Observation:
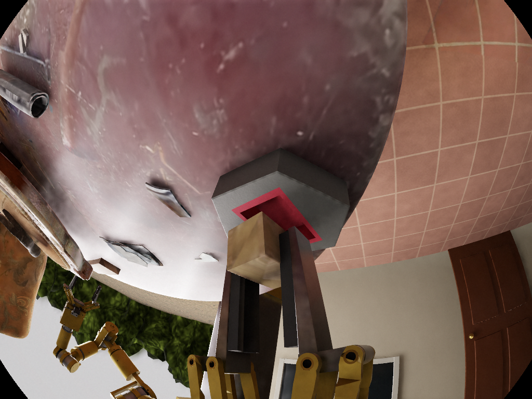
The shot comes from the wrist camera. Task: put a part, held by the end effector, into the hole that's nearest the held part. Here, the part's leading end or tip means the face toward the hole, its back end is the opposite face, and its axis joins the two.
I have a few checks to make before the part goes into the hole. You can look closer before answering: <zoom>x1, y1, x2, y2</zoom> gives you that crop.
<zoom>140, 120, 340, 320</zoom>
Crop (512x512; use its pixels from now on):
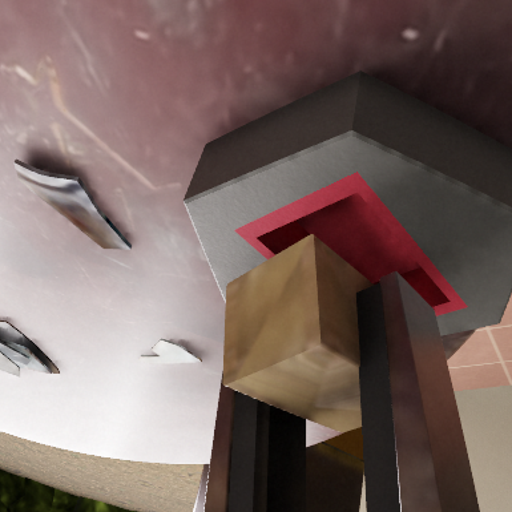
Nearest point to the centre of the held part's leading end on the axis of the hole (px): (353, 311)

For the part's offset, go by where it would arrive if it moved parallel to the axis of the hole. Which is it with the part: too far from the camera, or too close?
Too close to the camera, 3 mm.

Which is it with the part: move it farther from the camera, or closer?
Move it farther from the camera, 3 mm.
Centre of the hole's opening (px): (358, 272)
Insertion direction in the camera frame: [0.14, -0.75, 0.64]
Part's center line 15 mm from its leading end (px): (329, 350)

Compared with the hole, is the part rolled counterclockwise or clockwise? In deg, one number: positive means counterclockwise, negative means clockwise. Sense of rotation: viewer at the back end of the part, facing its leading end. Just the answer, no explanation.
0
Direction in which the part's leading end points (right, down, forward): [-0.06, -0.75, 0.66]
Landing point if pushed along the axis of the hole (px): (331, 261)

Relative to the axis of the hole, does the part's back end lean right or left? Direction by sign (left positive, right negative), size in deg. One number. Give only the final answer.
-11

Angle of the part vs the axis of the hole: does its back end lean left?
No
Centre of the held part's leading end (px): (325, 301)
